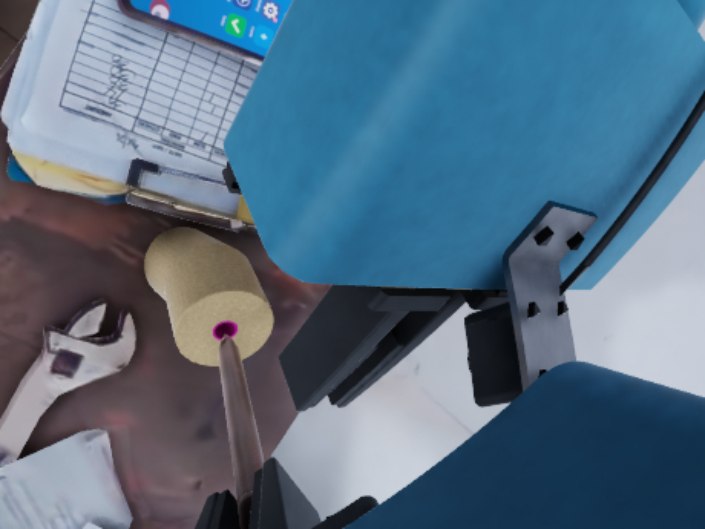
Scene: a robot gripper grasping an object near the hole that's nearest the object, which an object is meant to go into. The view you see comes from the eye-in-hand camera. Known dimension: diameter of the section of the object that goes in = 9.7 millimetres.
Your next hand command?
Tilt the object's rear end 3° right and 21° away from the camera, pivoting on its leading end. Then guide it straight in.

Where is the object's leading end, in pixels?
(225, 334)

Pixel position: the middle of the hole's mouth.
(225, 330)

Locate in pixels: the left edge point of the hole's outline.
(215, 334)

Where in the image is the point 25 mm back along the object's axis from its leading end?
(229, 356)

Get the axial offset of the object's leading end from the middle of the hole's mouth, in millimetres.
2.1

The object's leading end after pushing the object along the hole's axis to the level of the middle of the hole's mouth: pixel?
(224, 331)

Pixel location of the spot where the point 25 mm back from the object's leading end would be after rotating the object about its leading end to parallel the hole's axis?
(237, 370)
